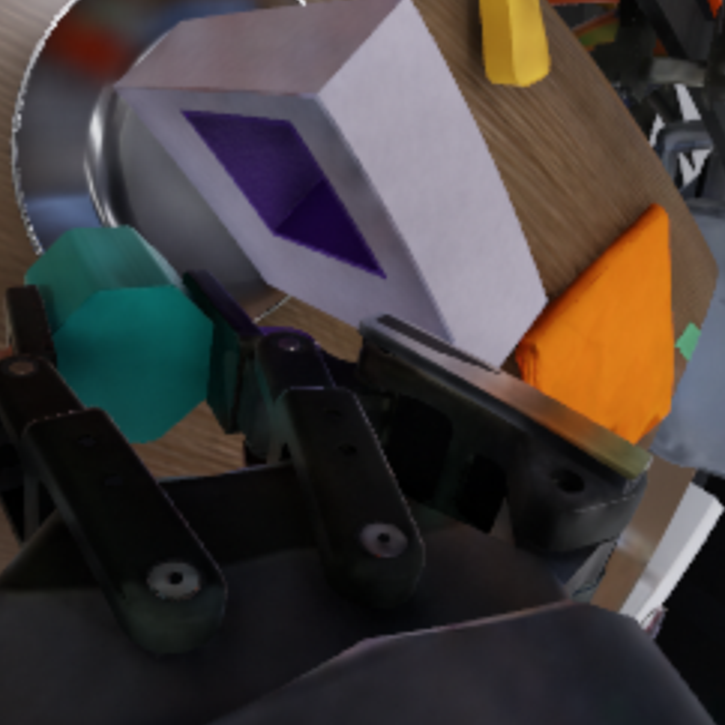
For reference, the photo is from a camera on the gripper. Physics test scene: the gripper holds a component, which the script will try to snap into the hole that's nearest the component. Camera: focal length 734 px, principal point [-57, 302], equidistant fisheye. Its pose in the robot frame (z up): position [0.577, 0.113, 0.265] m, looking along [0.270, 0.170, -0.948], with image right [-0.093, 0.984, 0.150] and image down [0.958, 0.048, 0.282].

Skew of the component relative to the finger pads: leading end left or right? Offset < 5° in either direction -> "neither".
Right

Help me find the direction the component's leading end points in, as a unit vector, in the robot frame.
[-0.80, 0.57, 0.19]

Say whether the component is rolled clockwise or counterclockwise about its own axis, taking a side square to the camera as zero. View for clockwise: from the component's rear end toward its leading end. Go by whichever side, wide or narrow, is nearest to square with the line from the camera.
Clockwise

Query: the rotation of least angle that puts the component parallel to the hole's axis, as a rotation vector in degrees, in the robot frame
[-7, -8, -5]

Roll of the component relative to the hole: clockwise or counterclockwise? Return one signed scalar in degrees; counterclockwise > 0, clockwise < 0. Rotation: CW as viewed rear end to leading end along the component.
2

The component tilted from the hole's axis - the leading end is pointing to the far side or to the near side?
Near side

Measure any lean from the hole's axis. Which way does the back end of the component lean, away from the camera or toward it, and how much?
Away from the camera, 12 degrees.
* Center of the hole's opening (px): [280, 187]
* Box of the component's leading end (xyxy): [126, 221, 224, 334]
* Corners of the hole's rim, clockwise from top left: [186, 115], [288, 127], [379, 272], [272, 231]
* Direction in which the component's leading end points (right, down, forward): [0.66, -0.69, -0.30]
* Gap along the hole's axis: 32 mm
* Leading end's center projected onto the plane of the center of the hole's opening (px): [264, 176]
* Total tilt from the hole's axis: 12°
